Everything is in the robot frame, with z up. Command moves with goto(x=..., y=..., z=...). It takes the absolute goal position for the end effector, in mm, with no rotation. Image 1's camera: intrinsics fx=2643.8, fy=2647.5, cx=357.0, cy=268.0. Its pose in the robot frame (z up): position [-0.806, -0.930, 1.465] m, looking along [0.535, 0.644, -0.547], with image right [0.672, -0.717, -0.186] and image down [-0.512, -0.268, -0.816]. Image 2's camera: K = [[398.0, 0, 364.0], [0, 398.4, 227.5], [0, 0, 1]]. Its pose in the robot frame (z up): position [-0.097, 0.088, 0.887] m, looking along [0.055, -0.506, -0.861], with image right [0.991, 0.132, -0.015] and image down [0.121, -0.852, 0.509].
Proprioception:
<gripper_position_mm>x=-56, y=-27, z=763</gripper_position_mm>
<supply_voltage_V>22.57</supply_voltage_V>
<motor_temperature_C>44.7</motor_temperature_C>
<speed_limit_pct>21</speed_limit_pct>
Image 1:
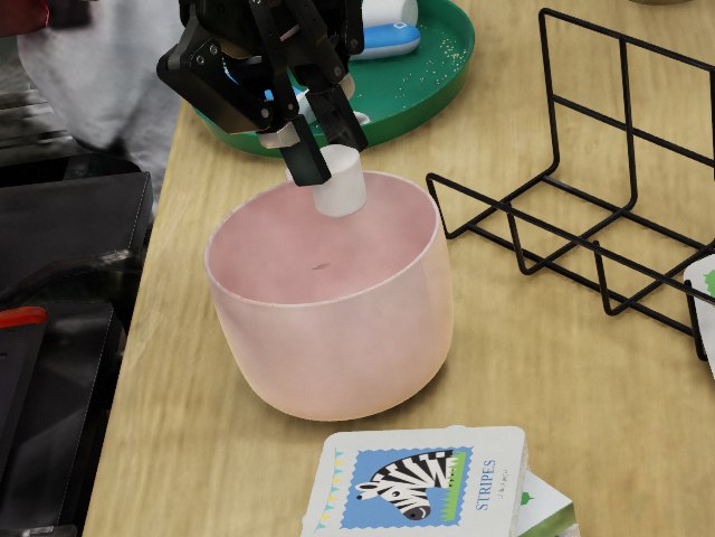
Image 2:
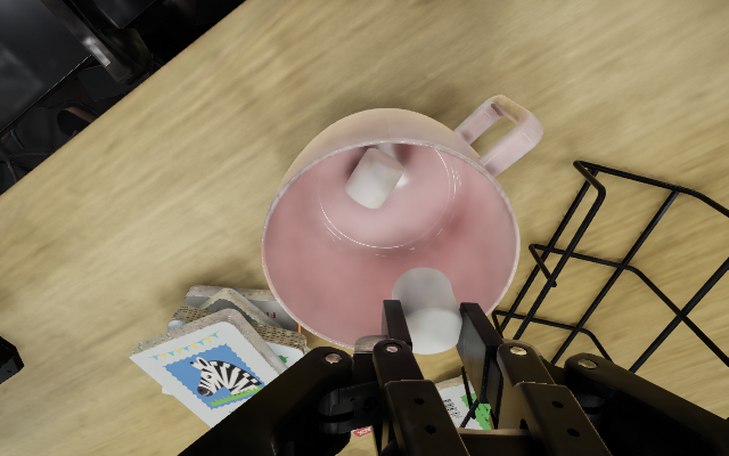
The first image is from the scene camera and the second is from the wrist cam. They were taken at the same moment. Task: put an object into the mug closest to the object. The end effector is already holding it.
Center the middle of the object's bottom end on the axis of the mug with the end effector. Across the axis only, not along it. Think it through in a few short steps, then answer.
Now at x=-56, y=-27, z=763
Move by x=-15, y=4, z=0
x: -56 - 15 = -71
y: -27 + 4 = -23
z: 763 + 0 = 763
=> goto(x=-71, y=-23, z=763)
